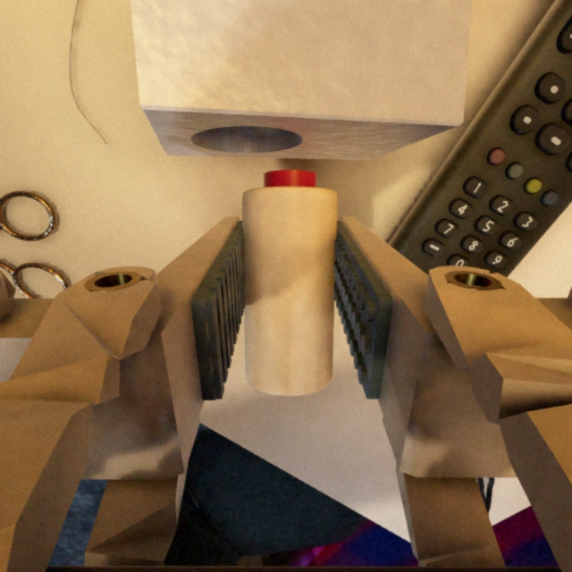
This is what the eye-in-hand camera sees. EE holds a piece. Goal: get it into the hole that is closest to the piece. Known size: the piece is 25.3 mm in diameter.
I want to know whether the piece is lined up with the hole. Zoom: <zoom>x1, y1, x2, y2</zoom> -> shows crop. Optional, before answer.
<zoom>130, 90, 480, 440</zoom>
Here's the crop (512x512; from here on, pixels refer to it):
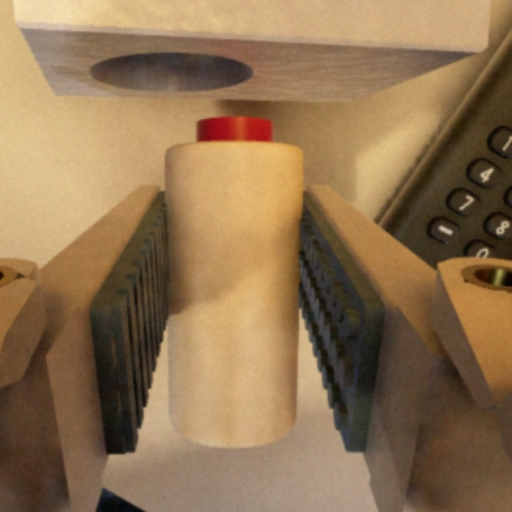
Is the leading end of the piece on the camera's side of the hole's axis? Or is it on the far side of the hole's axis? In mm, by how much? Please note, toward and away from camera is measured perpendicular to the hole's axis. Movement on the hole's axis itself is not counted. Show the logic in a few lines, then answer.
Leading end at [234, 123], hole at [172, 75]
Gap along the axis ≈ 6.8 mm
Pushed straight in, it lands at [233, 83]
Its miss has a component of 8.8 px away from the camera
Scale that way ≈ 1.34 px/mm
Offset = 8.8 / 1.34 = 6.6 mm
Final answer: 6.6 mm to the far side
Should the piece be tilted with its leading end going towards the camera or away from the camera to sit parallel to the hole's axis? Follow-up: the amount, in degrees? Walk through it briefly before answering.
If it were straight, the piece would be seen about 82° from end-on
It's seen about 81° from end-on
Its back end leans 82 - 81 = 1° towards the camera, so its leading end points away from the camera
Final answer: 1 degree towards
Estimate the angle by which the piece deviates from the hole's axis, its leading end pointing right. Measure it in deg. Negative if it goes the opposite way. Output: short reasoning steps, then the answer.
Leading end at [234, 123]
50 mm back along its center line: [232, 386]
If it were straight, that would be at [238, 384]
The difference has a component of 6.2 px left
At about 5.02 px/mm, that's 6.2 / 5.02 = 1.2 mm
Its back end leans asin(1.2 / 50) = 1° that way, so its leading end points right
Final answer: 1
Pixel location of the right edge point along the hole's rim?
[253, 74]
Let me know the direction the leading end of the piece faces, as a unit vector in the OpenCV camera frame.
[0.00, -0.99, -0.17]
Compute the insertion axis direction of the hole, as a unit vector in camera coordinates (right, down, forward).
[-0.02, -0.98, -0.19]
